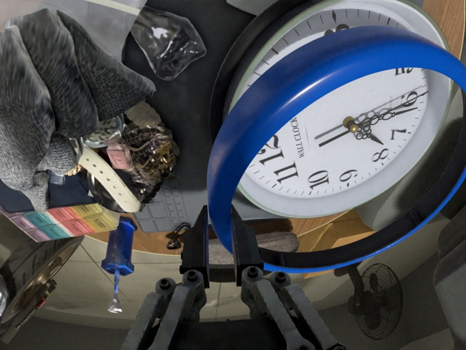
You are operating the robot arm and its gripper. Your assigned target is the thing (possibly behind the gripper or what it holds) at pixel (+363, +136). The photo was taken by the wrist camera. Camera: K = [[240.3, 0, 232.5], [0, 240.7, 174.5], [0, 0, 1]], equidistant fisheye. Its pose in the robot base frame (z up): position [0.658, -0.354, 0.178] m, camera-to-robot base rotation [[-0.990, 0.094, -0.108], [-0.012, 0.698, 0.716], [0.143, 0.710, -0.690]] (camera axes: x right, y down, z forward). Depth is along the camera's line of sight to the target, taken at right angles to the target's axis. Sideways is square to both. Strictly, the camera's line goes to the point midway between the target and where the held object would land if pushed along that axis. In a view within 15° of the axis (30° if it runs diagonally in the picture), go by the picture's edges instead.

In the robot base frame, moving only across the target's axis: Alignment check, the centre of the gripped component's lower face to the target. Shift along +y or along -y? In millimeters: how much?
-y, 31.4 mm

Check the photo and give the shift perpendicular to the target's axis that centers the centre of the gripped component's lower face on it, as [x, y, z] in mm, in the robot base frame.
[-3.0, -31.4, 0.0]

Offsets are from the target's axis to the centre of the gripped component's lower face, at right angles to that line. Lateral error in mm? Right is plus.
-25.0 mm

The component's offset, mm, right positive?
-25.0 mm

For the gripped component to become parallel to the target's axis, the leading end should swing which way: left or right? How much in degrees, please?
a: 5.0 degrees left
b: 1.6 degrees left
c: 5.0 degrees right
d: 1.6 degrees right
b

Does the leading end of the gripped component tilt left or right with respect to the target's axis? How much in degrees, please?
Right, 1.6 degrees

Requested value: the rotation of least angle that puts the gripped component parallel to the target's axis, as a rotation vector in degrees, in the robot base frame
[-2, -4, 0]

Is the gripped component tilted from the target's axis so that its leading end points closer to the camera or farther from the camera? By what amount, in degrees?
Farther, 4.1 degrees

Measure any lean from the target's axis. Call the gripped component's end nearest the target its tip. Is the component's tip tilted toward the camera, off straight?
No.

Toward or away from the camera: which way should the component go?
Toward the camera

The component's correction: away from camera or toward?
Toward the camera.

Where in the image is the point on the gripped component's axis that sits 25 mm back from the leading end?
(370, 202)

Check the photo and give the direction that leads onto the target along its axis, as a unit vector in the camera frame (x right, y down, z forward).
[-0.14, -0.71, 0.69]

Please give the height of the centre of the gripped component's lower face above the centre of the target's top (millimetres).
17.5 mm

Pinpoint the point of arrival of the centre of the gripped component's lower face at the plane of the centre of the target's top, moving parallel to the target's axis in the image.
(348, 164)

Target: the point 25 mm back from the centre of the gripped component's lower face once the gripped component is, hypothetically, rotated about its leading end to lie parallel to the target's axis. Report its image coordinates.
(371, 202)

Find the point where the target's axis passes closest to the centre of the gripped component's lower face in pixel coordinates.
(374, 150)
